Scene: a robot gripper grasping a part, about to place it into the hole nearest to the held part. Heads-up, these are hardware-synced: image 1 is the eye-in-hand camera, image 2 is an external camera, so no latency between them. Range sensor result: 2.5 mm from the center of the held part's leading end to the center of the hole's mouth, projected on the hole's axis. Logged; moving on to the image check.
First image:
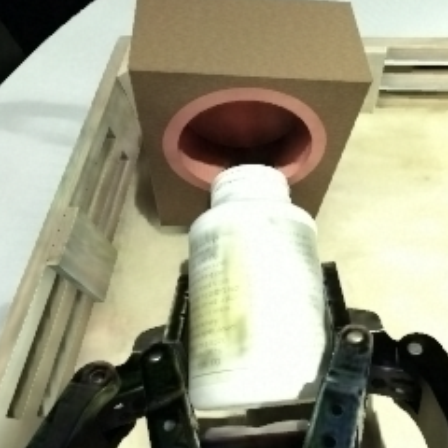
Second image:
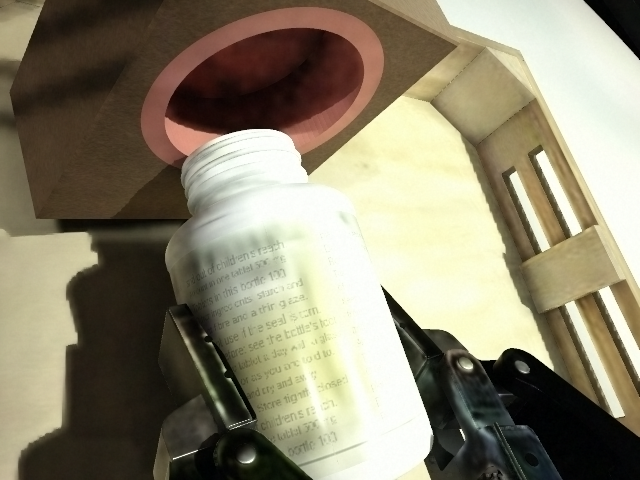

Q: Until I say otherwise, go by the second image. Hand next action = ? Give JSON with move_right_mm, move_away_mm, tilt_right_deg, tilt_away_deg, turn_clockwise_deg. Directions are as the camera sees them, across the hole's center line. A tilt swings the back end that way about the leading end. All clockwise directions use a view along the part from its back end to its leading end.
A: {"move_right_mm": 13.3, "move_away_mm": -17.0, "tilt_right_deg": 3, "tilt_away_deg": -3, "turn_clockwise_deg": 0}
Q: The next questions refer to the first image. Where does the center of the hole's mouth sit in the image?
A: (246, 150)
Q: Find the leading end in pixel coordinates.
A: (249, 184)
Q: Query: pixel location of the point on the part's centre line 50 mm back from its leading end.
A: (256, 288)
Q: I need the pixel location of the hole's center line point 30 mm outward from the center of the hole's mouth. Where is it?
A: (250, 210)
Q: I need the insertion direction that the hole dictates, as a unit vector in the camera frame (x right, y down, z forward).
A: [-0.09, -0.86, 0.50]
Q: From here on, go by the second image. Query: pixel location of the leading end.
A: (239, 158)
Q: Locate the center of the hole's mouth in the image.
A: (268, 107)
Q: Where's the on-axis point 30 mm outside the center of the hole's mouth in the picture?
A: (306, 201)
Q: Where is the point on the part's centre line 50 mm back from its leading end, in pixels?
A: (287, 315)
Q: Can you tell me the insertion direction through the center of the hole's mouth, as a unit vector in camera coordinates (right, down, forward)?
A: [-0.35, -0.89, 0.30]
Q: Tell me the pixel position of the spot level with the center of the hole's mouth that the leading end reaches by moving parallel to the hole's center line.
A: (236, 152)
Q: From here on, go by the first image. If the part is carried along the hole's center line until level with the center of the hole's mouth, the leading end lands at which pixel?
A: (249, 180)
